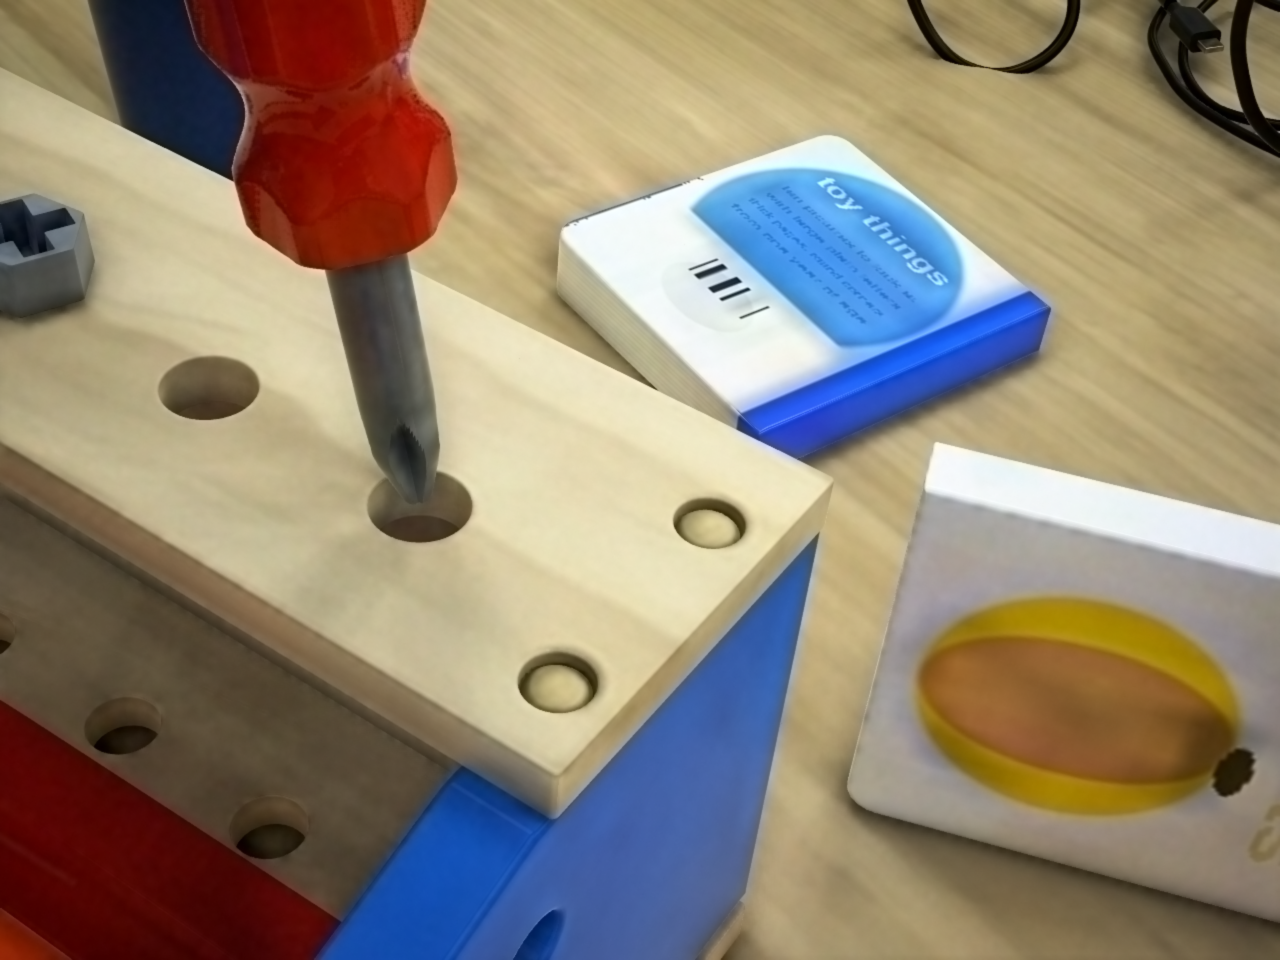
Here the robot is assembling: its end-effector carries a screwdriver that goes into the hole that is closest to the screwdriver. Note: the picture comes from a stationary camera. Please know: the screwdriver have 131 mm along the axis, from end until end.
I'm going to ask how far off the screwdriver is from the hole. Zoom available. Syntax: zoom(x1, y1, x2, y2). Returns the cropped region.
zoom(260, 300, 570, 610)
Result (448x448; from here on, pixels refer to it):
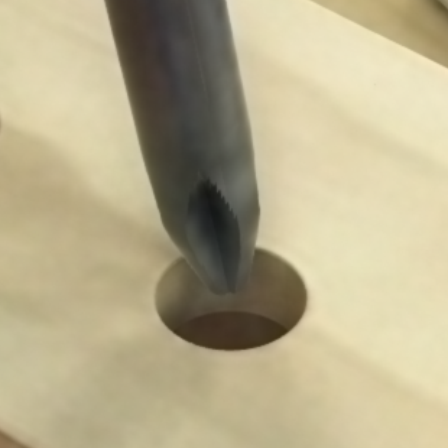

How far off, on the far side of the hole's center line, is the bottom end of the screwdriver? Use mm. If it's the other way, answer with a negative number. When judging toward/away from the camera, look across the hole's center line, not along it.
-1

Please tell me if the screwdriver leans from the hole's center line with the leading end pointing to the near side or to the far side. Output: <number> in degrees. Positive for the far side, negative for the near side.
5

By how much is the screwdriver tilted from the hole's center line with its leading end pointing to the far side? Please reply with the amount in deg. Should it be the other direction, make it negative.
5

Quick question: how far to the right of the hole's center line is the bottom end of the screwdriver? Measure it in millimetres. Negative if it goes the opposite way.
0

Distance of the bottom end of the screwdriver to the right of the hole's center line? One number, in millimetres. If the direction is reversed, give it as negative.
0

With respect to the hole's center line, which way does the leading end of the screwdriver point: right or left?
right

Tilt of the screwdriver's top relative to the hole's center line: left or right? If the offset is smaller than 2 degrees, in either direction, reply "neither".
left
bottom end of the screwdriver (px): [227, 281]
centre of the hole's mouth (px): [230, 295]
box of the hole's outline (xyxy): [155, 244, 306, 348]
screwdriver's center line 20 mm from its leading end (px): [195, 137]
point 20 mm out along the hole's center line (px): [230, 139]
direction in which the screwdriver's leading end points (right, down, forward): [0.06, 0.67, 0.74]
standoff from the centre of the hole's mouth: 2 mm
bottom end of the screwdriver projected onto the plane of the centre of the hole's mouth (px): [227, 299]
